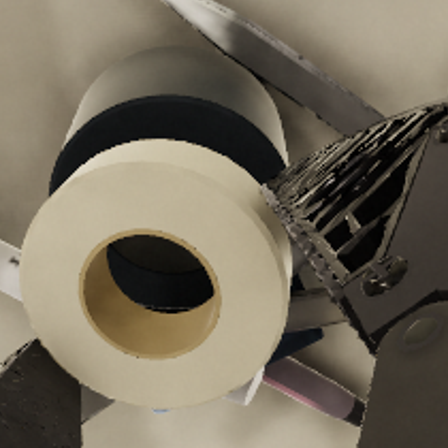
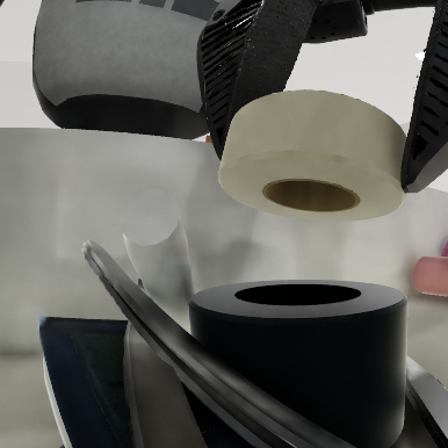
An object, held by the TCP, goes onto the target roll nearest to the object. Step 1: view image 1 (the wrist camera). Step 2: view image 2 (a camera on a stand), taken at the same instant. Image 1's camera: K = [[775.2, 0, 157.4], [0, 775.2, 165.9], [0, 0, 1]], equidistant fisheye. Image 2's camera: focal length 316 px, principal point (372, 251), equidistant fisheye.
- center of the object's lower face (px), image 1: (165, 259)
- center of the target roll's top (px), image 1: (170, 213)
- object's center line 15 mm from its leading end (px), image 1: (149, 294)
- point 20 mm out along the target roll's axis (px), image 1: (164, 264)
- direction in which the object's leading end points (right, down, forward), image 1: [0.19, -0.28, 0.94]
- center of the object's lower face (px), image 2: (310, 197)
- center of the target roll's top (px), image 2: (297, 292)
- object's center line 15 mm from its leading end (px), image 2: (317, 145)
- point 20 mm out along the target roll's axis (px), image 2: (297, 211)
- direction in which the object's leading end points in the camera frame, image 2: [-0.06, 0.98, -0.17]
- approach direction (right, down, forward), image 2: [0.00, 1.00, 0.04]
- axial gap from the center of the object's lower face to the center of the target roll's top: 23.5 mm
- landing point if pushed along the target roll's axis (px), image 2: (310, 291)
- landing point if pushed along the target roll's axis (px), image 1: (172, 199)

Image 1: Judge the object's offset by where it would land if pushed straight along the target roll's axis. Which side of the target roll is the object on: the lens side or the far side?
the lens side

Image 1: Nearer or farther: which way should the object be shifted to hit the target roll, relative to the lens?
Farther

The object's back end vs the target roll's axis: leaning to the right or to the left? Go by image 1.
left

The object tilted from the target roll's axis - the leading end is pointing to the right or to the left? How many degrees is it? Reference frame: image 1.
right, 8°

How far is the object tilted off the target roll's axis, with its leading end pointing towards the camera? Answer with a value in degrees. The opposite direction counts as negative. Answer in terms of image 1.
-9

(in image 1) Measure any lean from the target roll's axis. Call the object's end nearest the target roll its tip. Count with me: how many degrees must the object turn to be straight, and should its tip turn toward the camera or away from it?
9 degrees, toward the camera.
